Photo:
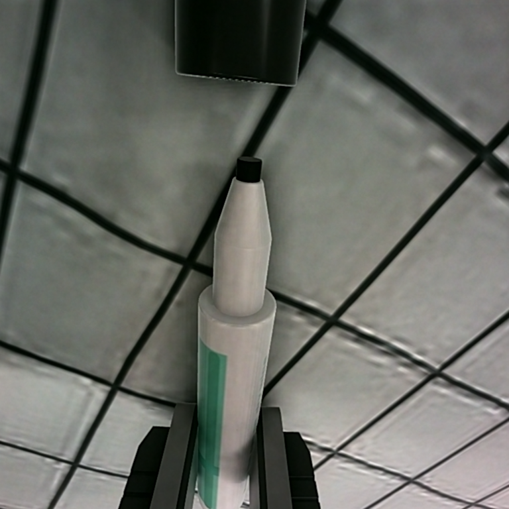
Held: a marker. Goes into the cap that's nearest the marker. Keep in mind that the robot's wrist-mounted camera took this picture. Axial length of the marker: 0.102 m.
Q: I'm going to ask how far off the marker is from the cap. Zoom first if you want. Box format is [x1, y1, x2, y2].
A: [110, 10, 380, 280]
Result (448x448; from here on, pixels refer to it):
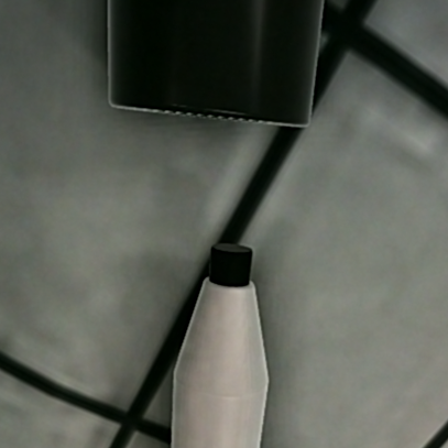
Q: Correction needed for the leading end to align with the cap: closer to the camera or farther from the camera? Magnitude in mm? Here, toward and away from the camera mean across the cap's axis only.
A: Can't tell exactly from this view: somewhere between 6 mm closer and 7 mm farther. A closer look or another angle would help.
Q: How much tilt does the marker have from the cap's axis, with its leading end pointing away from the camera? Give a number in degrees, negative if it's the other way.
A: 0.9
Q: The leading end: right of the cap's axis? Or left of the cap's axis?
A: Right
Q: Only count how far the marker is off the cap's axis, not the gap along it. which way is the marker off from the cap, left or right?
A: right
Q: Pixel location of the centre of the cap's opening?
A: (210, 117)
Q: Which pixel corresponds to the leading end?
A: (232, 247)
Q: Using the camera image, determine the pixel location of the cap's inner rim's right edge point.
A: (274, 123)
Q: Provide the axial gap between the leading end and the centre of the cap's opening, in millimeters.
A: 10 mm
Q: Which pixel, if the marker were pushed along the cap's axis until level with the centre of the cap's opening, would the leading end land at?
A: (242, 120)
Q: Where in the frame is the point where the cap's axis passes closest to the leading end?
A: (203, 249)
